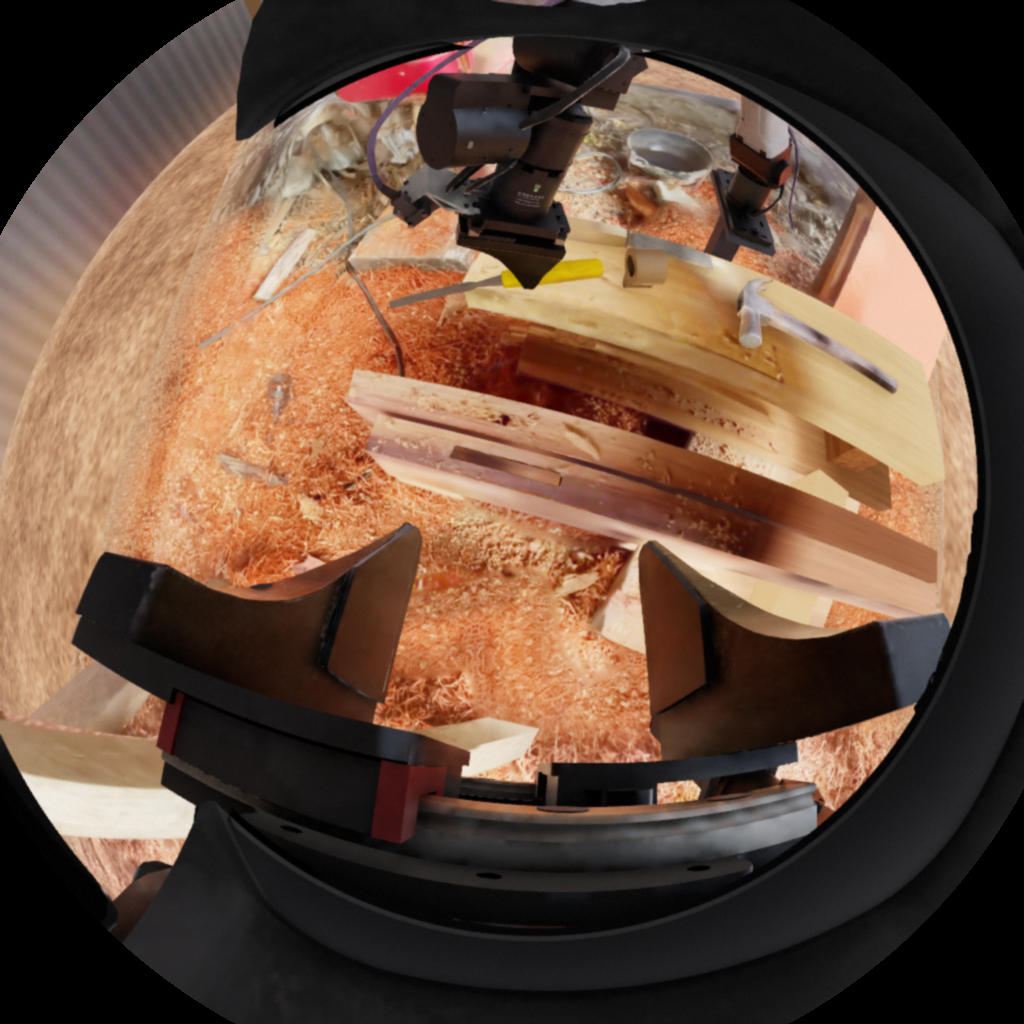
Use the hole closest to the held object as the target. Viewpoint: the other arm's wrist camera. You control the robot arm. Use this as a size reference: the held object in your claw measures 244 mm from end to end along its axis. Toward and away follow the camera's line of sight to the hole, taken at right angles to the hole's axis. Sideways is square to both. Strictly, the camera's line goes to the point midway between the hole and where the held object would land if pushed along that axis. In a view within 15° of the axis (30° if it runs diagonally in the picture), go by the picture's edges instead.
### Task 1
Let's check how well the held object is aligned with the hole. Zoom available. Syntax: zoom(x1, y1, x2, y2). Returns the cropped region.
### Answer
zoom(510, 190, 660, 340)
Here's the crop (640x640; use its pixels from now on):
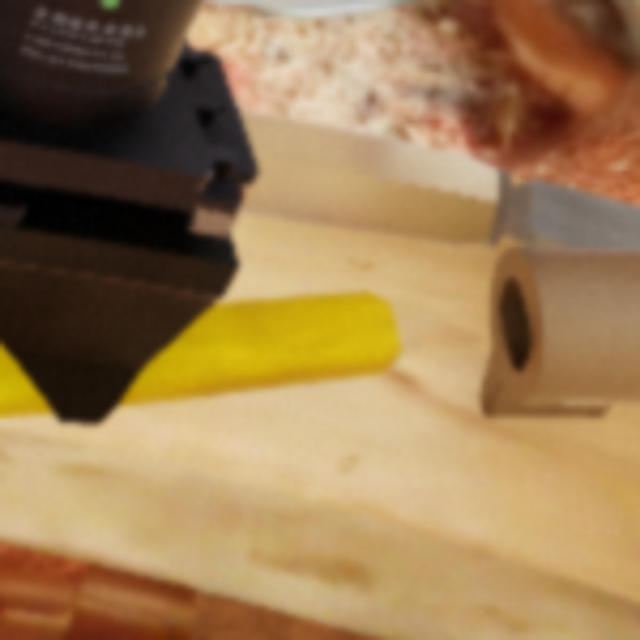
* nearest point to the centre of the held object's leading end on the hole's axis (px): (397, 325)
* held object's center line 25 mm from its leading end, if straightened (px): (302, 334)
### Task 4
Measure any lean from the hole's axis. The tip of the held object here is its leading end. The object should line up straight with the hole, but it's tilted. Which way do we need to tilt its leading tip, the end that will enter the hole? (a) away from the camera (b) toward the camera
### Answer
a
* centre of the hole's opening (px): (515, 324)
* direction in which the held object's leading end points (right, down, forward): [0.99, -0.14, -0.10]
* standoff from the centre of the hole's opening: 32.5 mm
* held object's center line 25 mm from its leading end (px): (302, 339)
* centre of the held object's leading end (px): (395, 331)
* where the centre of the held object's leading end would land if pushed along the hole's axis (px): (513, 330)
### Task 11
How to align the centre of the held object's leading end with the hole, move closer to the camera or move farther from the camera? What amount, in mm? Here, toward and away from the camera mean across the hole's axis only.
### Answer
Can't tell exactly from this view: somewhere between 9.0 mm closer and 6.0 mm farther. A closer look or another angle would help.
